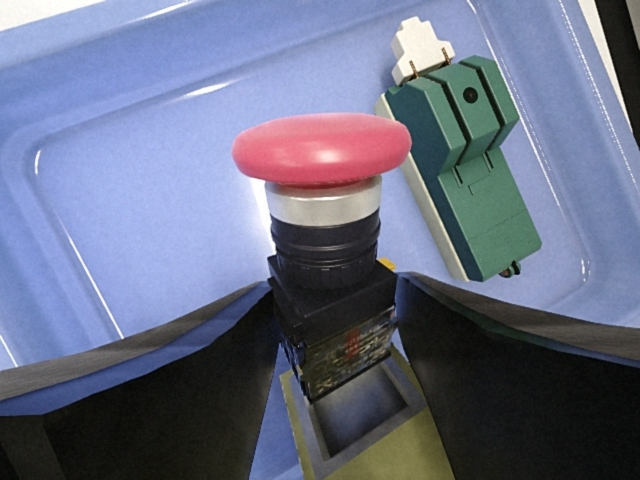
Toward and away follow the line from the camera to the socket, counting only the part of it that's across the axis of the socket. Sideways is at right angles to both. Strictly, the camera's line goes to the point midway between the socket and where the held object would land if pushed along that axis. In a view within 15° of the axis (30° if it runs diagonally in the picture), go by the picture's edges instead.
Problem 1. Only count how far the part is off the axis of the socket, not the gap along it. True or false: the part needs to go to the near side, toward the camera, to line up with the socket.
True
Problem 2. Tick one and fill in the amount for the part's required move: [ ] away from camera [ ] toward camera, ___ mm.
Toward camera, 5.5 mm
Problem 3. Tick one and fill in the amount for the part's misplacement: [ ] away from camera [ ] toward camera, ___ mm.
Away from camera, 5.5 mm
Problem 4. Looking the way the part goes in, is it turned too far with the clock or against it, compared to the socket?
Against it
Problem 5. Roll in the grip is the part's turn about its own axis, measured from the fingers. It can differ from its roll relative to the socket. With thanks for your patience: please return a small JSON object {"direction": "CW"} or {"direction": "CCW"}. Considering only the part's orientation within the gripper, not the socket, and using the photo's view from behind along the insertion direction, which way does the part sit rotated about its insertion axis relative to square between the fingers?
{"direction": "CCW"}
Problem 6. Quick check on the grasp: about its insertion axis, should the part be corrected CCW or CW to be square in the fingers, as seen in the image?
CW
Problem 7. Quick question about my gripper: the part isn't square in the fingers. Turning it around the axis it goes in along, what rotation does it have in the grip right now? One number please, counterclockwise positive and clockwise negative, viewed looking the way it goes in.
29°
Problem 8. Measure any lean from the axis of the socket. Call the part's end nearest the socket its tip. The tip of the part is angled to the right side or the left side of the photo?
It is angled to the left side.
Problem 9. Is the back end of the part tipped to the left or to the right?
right
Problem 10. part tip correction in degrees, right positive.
15
